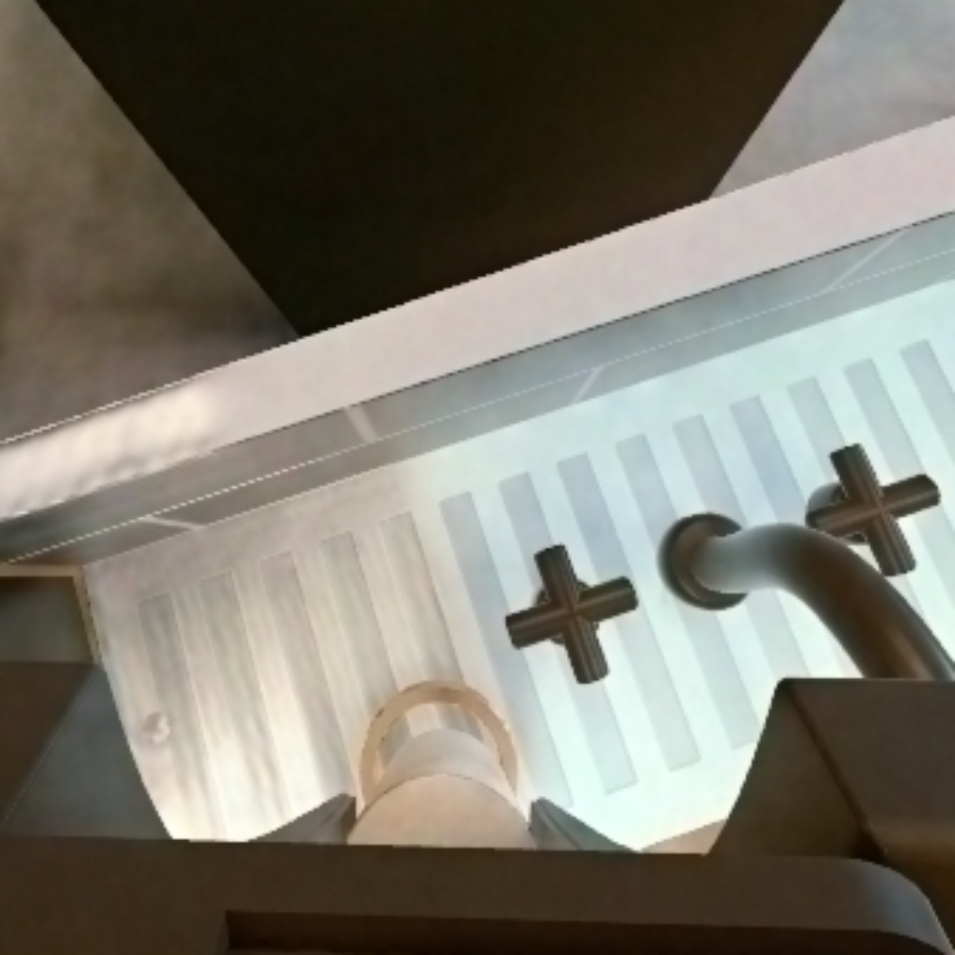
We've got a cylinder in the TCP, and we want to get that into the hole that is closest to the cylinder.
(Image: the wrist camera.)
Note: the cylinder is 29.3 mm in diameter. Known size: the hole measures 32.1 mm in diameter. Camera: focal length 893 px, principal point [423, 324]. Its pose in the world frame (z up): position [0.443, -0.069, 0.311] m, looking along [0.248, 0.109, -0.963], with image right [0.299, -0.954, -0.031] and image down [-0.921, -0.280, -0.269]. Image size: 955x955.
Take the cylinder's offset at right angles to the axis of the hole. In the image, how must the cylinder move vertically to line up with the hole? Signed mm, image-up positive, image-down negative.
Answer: +1.3 mm

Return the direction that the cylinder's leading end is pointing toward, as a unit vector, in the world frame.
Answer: [-0.08, -0.02, -1.00]

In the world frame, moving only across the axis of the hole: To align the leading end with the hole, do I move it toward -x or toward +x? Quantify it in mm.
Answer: +x, 0.7 mm

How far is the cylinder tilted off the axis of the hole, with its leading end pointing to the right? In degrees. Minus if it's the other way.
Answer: 0

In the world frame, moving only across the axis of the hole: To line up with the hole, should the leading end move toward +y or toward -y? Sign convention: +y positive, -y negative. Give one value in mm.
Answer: 1.9

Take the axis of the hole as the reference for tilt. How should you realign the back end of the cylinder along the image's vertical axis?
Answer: Tilt it down

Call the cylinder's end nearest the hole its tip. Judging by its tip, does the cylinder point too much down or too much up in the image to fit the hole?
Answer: down

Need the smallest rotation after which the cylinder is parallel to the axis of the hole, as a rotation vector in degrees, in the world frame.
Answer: [1, -5, 0]

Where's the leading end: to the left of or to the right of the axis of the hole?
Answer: right

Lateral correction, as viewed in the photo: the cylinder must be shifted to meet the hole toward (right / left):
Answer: Left
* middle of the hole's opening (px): [438, 771]
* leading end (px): [444, 798]
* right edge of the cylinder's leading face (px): [508, 799]
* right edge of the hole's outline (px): [503, 771]
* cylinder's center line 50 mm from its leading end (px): [443, 839]
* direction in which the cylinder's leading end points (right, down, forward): [0.02, 0.35, 0.94]
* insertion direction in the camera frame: [0.03, 0.27, 0.96]
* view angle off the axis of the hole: 11 degrees

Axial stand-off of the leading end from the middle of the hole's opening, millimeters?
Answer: Hard to tell from nearly end-on: probably 4 to 30 mm. A look from the side would help.
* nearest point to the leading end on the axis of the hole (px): [437, 792]
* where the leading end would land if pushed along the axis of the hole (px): [445, 776]
